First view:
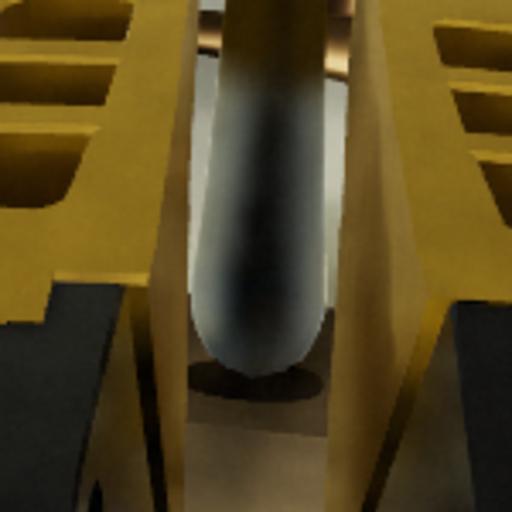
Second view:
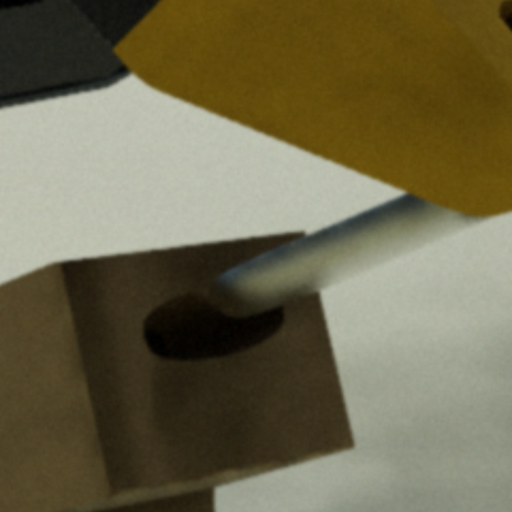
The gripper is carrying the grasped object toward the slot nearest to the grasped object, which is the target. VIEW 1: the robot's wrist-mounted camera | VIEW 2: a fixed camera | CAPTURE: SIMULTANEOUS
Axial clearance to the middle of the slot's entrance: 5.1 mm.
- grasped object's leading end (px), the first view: (254, 365)
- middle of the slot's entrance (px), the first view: (252, 380)
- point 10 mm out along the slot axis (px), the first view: (255, 330)
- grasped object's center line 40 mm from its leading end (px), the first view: (271, 128)
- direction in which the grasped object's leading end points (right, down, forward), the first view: [-0.12, 0.71, 0.70]
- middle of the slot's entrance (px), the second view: (215, 322)
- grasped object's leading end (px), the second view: (237, 296)
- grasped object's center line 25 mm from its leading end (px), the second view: (381, 233)
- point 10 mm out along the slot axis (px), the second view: (270, 302)
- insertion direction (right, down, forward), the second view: [-0.62, 0.24, 0.74]
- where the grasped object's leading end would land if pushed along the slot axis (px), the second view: (210, 306)
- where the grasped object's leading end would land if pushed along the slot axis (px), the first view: (252, 390)

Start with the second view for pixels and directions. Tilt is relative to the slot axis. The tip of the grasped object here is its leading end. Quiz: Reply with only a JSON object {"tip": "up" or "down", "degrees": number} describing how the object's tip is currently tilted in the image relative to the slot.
{"tip": "down", "degrees": 2}

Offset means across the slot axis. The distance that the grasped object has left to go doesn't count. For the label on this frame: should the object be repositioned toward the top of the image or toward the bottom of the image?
Bottom

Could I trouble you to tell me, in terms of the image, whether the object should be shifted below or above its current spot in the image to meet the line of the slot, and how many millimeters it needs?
Below, 1.8 mm
